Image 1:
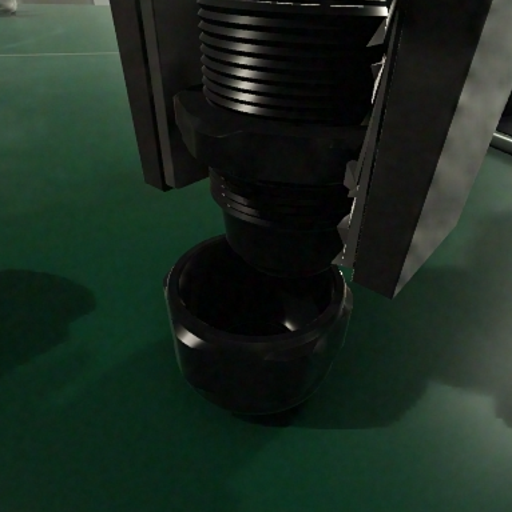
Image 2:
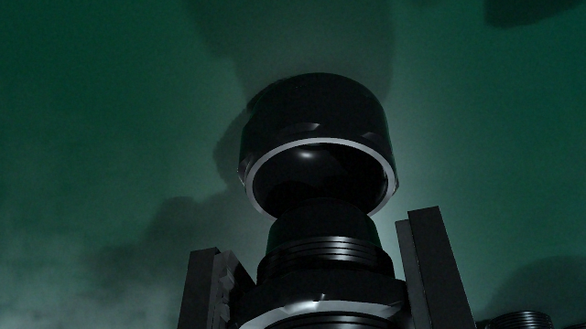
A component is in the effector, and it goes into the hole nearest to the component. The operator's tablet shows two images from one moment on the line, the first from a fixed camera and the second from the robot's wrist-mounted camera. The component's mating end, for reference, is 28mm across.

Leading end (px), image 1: (288, 249)
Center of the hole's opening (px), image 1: (257, 276)
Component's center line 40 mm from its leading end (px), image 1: (304, 41)
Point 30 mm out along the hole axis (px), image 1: (260, 138)
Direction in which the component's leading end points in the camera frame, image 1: [-0.04, 0.80, 0.60]
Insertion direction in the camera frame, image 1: [-0.04, 0.79, 0.61]
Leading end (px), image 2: (321, 220)
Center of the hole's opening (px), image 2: (319, 189)
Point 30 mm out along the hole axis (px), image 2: (325, 301)
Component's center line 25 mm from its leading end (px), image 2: (327, 312)
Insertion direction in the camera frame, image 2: [0.00, -0.75, 0.66]
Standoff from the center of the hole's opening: 3.7 mm
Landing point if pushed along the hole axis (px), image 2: (320, 209)
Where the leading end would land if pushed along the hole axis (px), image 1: (287, 263)

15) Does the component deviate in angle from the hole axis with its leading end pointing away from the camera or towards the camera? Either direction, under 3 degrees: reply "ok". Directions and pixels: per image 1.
ok

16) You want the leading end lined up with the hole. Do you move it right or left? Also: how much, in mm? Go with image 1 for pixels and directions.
Left, 6.5 mm

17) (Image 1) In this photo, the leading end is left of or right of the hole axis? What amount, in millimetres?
Right, 6.5 mm

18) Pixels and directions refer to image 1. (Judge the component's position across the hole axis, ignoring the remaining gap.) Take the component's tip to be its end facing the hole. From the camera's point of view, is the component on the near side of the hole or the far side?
The far side.

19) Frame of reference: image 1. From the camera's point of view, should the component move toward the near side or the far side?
Toward the near side.
